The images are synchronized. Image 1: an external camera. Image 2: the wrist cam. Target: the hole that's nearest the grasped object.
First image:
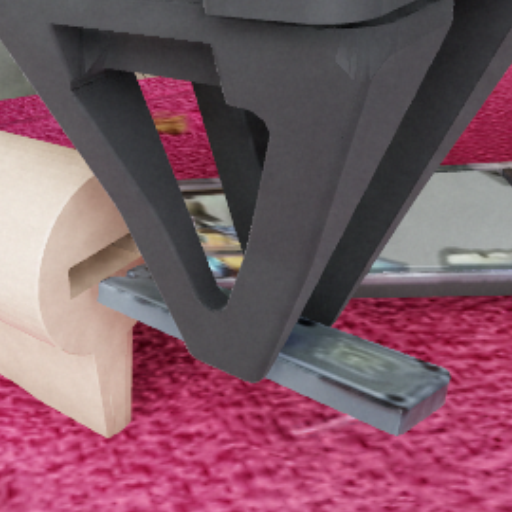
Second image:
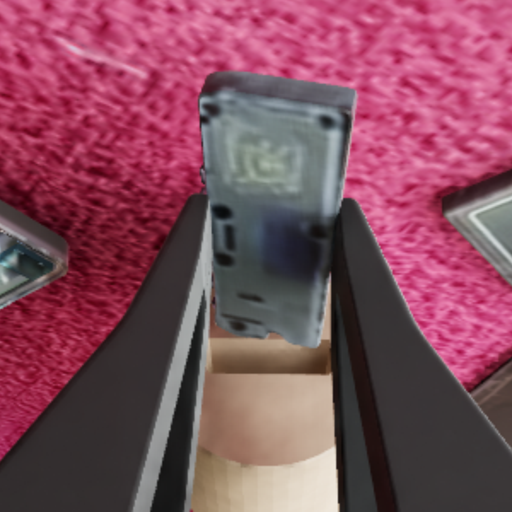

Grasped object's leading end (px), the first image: [121, 278]
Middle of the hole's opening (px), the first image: [107, 261]
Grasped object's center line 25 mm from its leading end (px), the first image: [219, 317]
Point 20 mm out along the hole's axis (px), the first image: [182, 288]
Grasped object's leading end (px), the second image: [268, 332]
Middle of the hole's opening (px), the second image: [266, 356]
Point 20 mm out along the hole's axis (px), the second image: [266, 303]
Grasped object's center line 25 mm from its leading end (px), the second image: [269, 259]
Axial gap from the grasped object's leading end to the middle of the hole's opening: 0.41 cm
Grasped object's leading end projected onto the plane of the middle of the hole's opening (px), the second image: [268, 343]
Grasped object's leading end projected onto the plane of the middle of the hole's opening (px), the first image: [107, 273]

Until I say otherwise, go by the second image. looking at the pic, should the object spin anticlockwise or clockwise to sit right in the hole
anticlockwise

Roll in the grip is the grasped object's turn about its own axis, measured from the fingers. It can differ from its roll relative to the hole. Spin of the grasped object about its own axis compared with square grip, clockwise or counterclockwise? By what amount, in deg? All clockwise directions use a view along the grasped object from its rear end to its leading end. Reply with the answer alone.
11° clockwise

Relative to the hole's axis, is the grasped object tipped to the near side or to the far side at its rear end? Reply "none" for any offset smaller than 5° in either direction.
none

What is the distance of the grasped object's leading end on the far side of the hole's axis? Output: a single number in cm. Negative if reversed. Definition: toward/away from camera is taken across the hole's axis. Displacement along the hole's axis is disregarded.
+0.30

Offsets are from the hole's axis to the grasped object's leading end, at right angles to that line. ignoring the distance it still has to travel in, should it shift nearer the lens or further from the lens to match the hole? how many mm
nearer the lens, 3.0 mm
